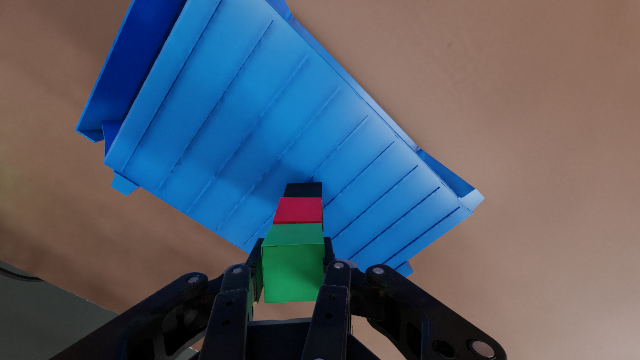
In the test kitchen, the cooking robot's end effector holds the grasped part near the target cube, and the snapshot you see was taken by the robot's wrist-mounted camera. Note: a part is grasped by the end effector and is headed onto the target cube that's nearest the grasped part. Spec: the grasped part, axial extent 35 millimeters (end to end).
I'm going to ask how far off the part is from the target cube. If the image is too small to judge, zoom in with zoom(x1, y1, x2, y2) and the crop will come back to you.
zoom(230, 170, 380, 320)
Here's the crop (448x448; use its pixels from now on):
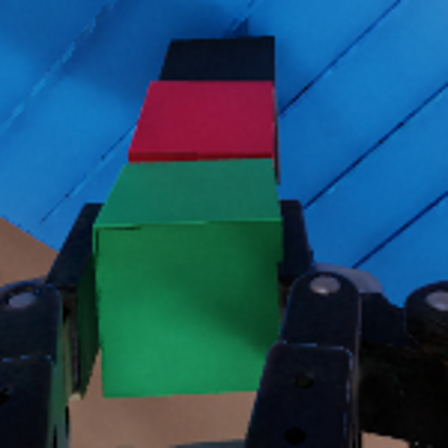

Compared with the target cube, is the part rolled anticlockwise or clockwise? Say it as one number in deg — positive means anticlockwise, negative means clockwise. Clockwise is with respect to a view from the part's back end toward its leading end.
1

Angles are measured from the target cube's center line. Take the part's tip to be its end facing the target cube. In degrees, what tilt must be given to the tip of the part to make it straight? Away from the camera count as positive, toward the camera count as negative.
-17°

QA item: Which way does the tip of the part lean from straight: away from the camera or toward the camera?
The tip leans 17° away from the camera.
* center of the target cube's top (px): x=203, y=211
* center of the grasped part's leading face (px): x=201, y=230
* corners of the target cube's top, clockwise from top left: x=126, y=152, x=274, y=152, x=274, y=265, x=138, y=265
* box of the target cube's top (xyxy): [126, 152, 274, 265]
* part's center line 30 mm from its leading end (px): x=192, y=296
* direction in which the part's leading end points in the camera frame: [-0.04, -0.14, 0.99]
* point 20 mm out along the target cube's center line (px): x=195, y=271
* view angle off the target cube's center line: 40°
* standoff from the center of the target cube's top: 6.9 mm
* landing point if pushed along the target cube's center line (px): x=203, y=211
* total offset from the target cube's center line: 0.1 mm
